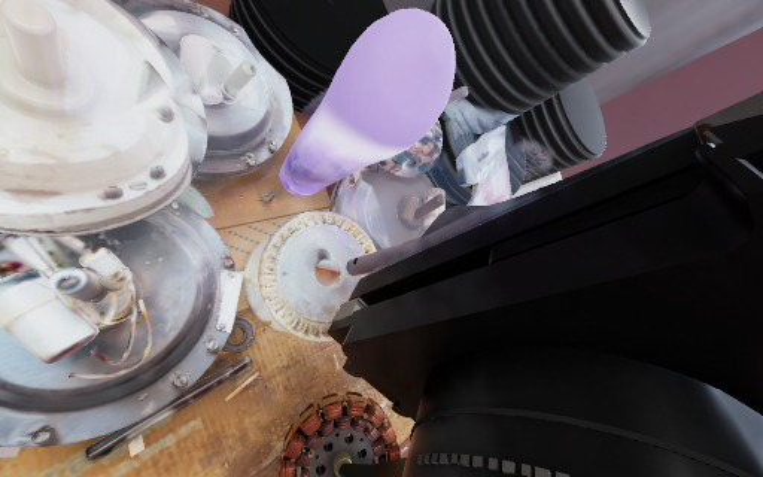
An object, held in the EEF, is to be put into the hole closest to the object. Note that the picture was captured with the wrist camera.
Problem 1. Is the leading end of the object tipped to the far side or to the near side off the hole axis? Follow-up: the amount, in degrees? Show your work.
If it were straight, the object would be seen about 30° from end-on
It's seen about 30° from end-on
Its back end leans 30 - 30 = 0°
Answer: 0°
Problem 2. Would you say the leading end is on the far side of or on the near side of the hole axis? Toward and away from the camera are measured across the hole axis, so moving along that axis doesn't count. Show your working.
Leading end at (353, 267), hole at (328, 273)
Gap along the axis ≈ 63.7 mm
Pushed straight in, it lands at (321, 275)
Its miss has a component of 7.1 px to the near side
Scale that way ≈ 0.96 px/mm
Offset = 7.1 / 0.96 = 7.4 mm
Answer: Near side
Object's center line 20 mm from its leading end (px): (367, 264)
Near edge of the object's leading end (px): (346, 269)
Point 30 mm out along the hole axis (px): (342, 269)
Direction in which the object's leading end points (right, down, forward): [-0.56, 0.21, 0.80]
